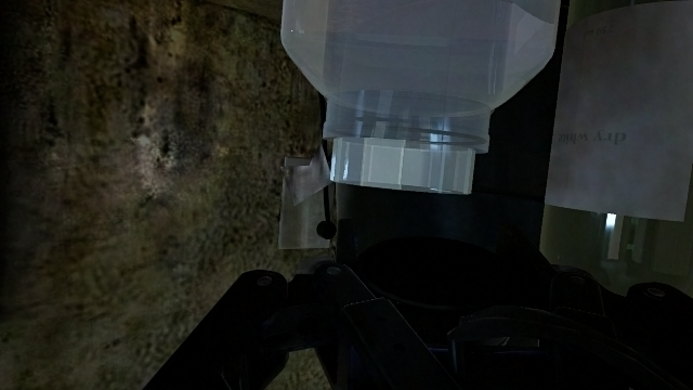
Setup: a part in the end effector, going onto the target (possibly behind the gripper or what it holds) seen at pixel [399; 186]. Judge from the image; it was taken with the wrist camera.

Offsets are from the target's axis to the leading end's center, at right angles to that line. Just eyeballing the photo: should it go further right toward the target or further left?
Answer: It should go further left.
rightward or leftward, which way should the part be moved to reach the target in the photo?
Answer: leftward
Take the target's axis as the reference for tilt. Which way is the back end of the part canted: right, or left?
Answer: It's canted right.
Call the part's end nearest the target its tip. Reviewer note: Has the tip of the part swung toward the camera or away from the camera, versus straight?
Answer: The tip has swung 14° toward the camera.
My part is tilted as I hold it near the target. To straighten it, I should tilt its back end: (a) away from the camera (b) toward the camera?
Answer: b
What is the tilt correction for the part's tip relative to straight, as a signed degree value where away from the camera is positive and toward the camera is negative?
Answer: +14°
